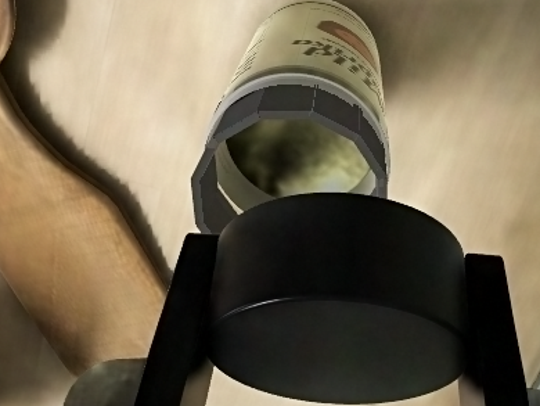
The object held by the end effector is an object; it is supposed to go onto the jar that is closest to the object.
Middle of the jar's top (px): [289, 201]
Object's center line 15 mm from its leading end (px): [338, 333]
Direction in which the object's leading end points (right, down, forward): [0.04, -0.74, 0.67]
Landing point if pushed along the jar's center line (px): [341, 223]
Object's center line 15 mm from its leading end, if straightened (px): [338, 308]
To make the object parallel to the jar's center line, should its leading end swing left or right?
Right
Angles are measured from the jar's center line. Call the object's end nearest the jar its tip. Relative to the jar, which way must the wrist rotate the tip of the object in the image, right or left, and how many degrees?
Right, 2 degrees
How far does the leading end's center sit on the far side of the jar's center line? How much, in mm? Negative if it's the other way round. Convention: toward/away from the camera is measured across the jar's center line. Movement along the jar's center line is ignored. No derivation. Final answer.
3.8
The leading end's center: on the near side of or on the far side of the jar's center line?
Far side
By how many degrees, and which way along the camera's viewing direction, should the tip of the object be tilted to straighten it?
27° away from the camera
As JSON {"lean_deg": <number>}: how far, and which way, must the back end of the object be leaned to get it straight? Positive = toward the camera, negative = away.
{"lean_deg": 27}
